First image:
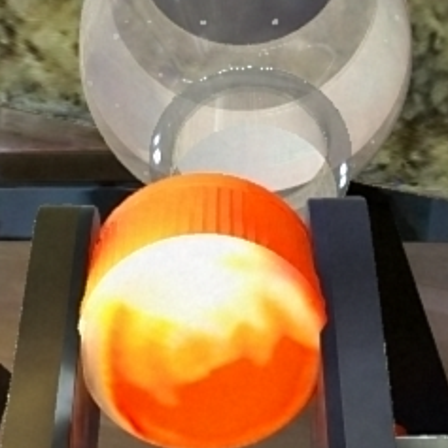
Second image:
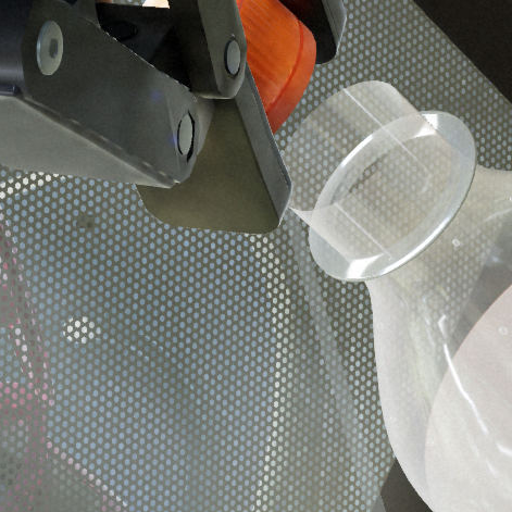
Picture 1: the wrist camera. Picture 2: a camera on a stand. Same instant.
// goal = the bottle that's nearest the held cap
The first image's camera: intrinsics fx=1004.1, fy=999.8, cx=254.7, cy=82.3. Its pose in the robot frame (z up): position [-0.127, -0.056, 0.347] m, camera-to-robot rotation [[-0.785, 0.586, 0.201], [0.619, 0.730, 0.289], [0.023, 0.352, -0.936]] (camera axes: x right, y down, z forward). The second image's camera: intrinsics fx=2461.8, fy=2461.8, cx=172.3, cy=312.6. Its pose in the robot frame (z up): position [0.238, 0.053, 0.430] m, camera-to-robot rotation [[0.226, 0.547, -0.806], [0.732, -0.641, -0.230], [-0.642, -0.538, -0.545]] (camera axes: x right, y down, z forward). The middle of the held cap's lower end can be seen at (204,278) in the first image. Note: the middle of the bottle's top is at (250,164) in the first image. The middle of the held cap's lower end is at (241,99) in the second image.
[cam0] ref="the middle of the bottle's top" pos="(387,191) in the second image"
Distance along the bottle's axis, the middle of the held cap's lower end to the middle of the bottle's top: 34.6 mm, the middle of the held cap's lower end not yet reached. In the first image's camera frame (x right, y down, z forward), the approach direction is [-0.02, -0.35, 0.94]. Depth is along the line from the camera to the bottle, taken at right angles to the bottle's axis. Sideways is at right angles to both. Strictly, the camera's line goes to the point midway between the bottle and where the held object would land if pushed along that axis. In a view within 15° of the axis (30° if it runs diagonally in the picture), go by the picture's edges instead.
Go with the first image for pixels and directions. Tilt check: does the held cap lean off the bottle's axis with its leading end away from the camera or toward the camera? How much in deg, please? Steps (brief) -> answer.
If it were straight, the held cap would be seen about 32° from end-on
It's seen about 29° from end-on
Its rear end leans 32 - 29 = 3° toward the camera, so its leading end points away from the camera
Final answer: 3° away
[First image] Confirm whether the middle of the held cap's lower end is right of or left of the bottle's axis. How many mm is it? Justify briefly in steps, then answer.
Leading end at (204,278), bottle at (250,164)
Gap along the axis ≈ 34.6 mm
Pushed straight on, it lands at (209,163)
Its miss has a component of 41.3 px left
Scale that way ≈ 6.24 px/mm
Offset = 41.3 / 6.24 = 6.6 mm
Final answer: 6.6 mm left
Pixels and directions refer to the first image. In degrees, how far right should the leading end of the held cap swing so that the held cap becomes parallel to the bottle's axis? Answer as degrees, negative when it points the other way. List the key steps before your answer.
Leading end at (204,278)
10 mm back along its center line: (204,320)
If it were straight, that would be at (202,323)
The difference has a component of 1.9 px right
At about 8.45 px/mm, that's 1.9 / 8.45 = 0.2 mm
Its rear end leans asin(0.2 / 10) = 1° that way, so its leading end points left
Final answer: 1
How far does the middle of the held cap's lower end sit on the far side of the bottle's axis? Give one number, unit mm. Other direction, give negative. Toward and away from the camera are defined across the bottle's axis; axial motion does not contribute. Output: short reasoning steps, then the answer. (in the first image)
The first image: leading end at (204,278), bottle at (250,164)
The second image: leading end at (241,99), bottle at (387,191)
Let g be the gap along the axis, d the offset away from the first image's camera, and s the offset to the right in the first image
s ≈ -6.6 mm
In the first image it looks 14.3 mm out along the axis: 0.43 g + 0.9 d + 0.04 s = 14.3
In the second image it looks 26.0 mm out along the axis: 0.82 g - 0.43 d + 0.38 s = 26.0
Solving: g = 34.6 mm, d = -0.3 mm
Final answer: -0.3
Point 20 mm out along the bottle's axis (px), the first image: (253,224)
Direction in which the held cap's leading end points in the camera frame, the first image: [-0.05, -0.31, 0.95]
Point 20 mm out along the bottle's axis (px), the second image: (312,119)
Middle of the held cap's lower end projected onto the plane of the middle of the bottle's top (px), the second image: (376,225)
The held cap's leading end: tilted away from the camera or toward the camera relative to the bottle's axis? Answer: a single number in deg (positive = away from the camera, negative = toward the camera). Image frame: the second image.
-3
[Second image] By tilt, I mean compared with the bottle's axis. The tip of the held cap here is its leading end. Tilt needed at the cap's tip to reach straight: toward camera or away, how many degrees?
Away, 3°
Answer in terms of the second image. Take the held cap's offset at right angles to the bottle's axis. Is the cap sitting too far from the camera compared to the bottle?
No
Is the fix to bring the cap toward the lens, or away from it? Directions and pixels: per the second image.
Away from the lens, 4.2 mm.
